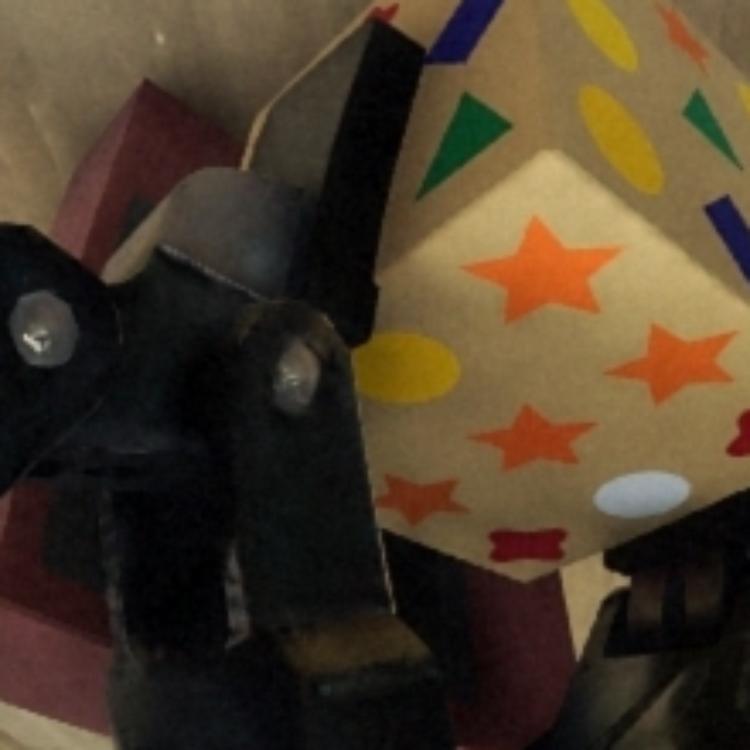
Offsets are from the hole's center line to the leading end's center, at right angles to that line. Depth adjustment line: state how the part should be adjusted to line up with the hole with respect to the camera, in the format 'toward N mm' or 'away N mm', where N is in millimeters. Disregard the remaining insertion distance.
toward 4.1 mm
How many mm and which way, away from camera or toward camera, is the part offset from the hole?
4.1 mm away from the camera.
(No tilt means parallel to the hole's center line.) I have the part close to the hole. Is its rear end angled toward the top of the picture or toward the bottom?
Bottom
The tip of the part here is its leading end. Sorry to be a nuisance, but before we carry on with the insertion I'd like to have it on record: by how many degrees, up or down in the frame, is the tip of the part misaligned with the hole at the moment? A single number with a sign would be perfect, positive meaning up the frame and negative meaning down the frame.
+4°
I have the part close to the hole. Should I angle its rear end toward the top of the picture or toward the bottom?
Top
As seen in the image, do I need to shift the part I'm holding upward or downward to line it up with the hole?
downward
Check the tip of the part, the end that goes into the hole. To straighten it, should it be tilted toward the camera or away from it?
Toward the camera
